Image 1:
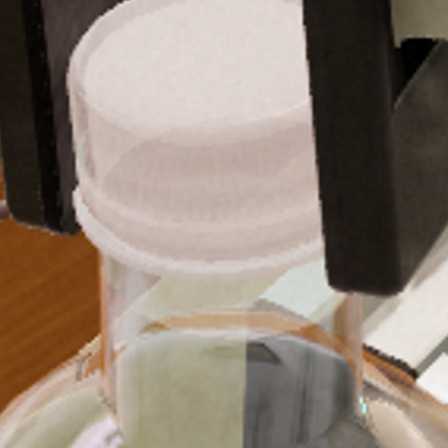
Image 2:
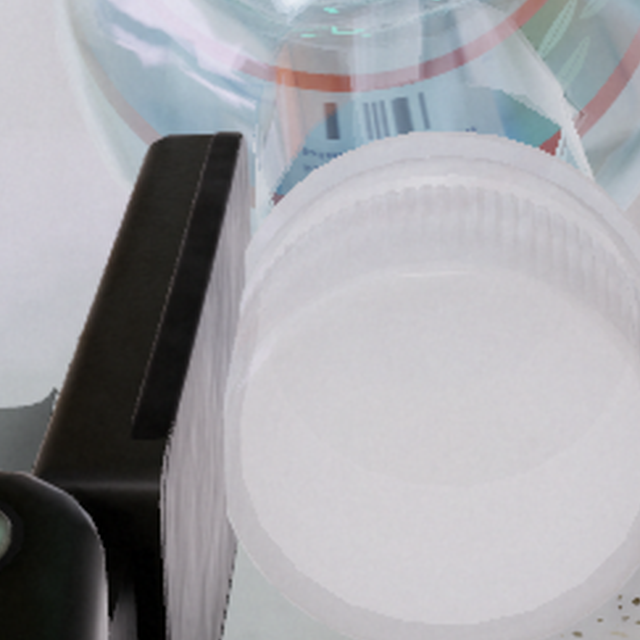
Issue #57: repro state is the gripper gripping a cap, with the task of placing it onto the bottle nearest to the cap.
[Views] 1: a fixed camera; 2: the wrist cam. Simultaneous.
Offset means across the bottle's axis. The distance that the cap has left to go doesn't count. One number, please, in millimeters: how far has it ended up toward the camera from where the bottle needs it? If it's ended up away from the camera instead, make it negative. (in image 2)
-1.5 mm
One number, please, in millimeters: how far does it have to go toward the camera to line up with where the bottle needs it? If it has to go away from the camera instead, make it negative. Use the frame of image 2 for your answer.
+1.5 mm
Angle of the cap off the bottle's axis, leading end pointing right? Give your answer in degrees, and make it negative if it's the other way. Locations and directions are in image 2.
7
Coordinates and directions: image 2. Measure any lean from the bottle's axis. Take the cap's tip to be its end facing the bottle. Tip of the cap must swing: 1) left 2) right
1
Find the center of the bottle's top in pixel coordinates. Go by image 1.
(234, 253)
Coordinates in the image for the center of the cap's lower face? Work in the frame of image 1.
(230, 189)
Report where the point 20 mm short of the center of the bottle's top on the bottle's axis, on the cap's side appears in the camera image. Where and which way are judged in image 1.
(238, 77)
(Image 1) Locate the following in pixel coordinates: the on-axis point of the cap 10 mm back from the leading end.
(221, 96)
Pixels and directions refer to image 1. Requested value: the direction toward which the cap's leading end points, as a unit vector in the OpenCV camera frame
[0.07, 0.81, 0.58]
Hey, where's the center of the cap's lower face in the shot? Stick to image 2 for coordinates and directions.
(447, 328)
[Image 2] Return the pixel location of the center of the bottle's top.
(431, 241)
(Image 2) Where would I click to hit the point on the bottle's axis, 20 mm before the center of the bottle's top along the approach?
(466, 413)
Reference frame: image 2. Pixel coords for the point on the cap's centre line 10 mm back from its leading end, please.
(446, 420)
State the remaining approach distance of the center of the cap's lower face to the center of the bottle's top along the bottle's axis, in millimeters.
8.6 mm
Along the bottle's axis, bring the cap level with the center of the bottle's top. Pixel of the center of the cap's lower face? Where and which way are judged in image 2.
(434, 260)
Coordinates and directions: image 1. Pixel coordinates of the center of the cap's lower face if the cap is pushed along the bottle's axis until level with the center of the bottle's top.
(229, 263)
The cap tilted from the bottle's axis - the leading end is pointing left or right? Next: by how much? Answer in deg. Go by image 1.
6° right
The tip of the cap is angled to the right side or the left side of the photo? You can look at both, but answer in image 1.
It is angled to the right side.
